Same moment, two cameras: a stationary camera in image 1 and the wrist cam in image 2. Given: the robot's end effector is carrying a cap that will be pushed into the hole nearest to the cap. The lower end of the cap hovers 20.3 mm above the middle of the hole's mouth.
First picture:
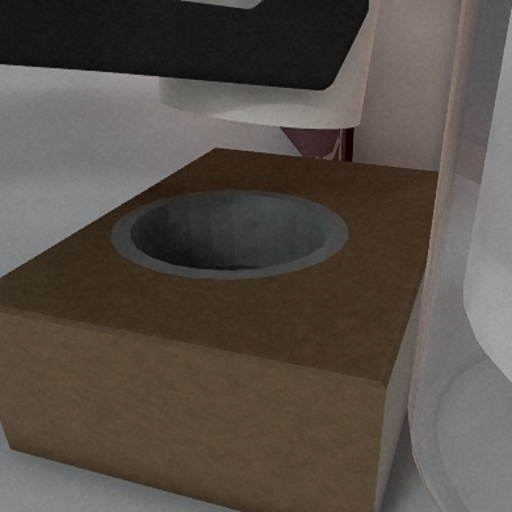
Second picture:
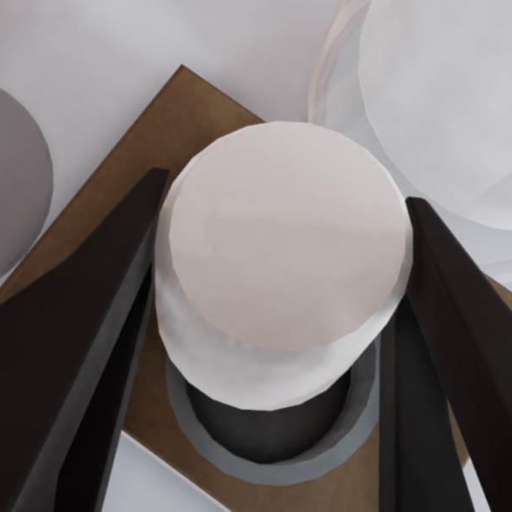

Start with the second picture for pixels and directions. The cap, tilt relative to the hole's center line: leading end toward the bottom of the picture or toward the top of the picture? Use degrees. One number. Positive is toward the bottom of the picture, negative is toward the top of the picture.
7
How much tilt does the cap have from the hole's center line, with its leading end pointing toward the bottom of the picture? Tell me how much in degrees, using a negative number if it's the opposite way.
7
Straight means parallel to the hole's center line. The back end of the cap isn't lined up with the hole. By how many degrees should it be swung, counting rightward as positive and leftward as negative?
+4°
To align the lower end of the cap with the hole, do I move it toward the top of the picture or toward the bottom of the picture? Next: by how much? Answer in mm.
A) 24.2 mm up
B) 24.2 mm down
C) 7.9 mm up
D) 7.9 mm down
D
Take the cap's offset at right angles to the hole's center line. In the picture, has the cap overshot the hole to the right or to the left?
It has overshot to the left.
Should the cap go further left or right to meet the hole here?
right
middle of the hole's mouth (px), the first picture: (231, 227)
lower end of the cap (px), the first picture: (260, 109)
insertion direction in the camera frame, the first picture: [-0.02, 0.85, 0.52]
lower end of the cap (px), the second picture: (264, 296)
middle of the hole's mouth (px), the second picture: (281, 358)
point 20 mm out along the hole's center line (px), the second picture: (304, 345)
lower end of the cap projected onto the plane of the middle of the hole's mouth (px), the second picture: (246, 315)
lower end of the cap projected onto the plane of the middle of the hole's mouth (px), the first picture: (263, 211)
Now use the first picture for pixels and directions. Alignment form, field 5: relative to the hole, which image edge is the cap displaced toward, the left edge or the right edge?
Right edge
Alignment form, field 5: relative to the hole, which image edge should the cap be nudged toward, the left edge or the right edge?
Left edge
